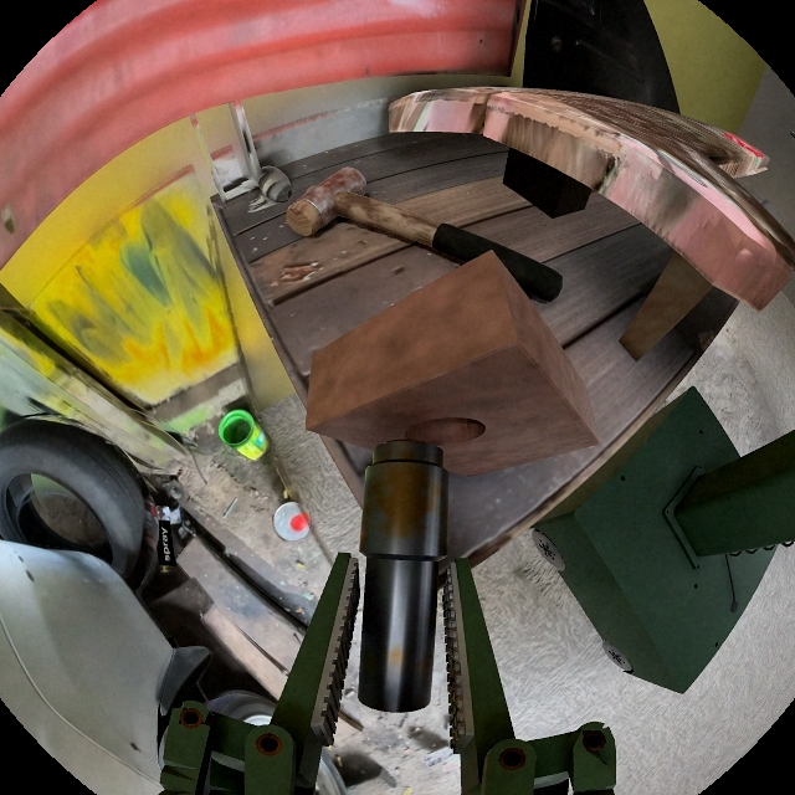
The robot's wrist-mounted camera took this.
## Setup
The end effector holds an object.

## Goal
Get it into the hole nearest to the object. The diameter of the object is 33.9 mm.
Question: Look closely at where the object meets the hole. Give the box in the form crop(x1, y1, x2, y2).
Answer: crop(130, 260, 590, 720)
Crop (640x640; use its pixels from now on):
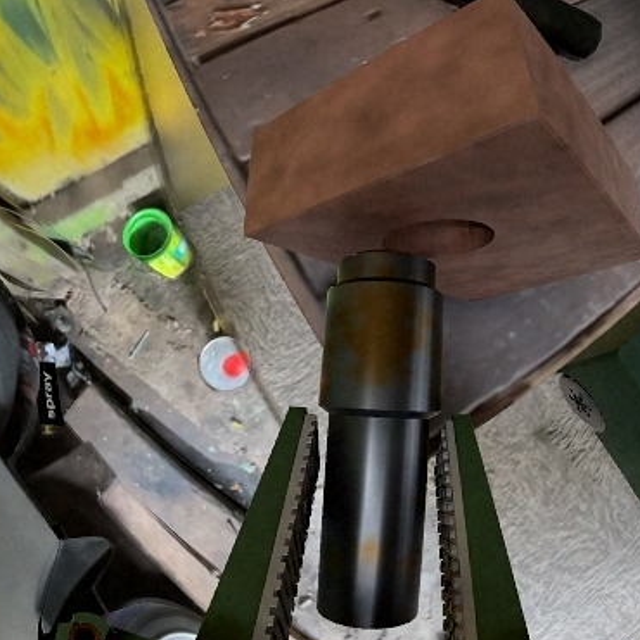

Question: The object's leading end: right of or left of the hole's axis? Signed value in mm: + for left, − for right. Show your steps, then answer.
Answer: Leading end at (387, 261), hole at (438, 240)
Gap along the axis ≈ 9.2 mm
Pushed straight in, it lands at (386, 232)
Its miss has a component of 51.6 px left
Scale that way ≈ 3.17 px/mm
Offset = 51.6 / 3.17 = 16.3 mm
So: 16.3

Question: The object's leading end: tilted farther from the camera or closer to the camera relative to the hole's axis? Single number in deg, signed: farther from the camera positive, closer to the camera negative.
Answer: 1

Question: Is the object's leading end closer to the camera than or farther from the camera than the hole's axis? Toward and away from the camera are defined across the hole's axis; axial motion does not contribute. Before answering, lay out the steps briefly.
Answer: Leading end at (387, 261), hole at (438, 240)
Gap along the axis ≈ 9.2 mm
Pushed straight in, it lands at (386, 232)
Its miss has a component of 11.7 px closer to the camera
Scale that way ≈ 1.08 px/mm
Offset = 11.7 / 1.08 = 10.8 mm
So: Closer

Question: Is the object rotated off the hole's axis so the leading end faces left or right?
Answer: Right

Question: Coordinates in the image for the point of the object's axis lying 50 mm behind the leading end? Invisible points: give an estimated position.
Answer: (378, 430)

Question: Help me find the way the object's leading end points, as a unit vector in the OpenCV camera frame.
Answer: [0.06, -0.90, 0.44]
